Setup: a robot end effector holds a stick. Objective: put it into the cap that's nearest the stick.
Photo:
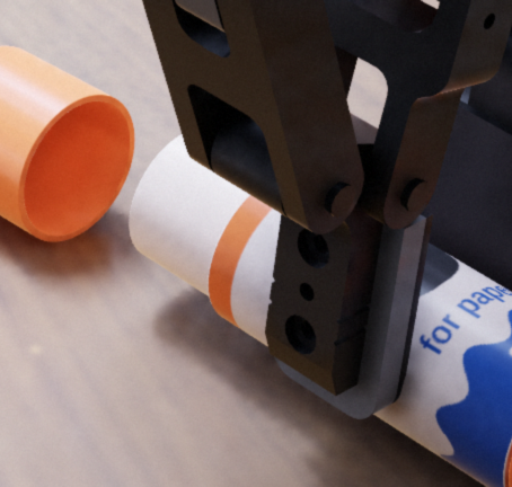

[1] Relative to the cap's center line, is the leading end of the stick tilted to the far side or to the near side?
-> Near side

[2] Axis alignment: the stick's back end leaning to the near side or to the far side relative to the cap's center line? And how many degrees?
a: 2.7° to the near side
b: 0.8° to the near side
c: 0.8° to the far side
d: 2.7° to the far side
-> d

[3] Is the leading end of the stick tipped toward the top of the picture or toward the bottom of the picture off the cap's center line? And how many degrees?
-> 2.2° up

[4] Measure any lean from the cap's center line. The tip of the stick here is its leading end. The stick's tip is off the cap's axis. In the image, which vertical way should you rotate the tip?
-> Down

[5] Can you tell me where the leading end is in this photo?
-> [180, 192]

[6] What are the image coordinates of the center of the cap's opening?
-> [77, 168]

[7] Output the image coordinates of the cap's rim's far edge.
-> [116, 190]

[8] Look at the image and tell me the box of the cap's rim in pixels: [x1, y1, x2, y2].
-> [24, 101, 129, 235]

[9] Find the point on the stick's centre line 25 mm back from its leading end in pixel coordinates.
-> [287, 258]

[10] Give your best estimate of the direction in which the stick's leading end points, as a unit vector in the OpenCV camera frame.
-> [-0.69, -0.45, 0.57]

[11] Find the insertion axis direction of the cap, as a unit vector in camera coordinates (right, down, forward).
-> [-0.69, -0.40, 0.60]

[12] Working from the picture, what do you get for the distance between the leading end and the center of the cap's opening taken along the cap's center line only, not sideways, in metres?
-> 0.0224

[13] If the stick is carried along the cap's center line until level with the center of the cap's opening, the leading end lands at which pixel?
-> [89, 141]

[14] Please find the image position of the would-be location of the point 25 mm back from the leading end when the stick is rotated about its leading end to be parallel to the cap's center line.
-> [287, 251]
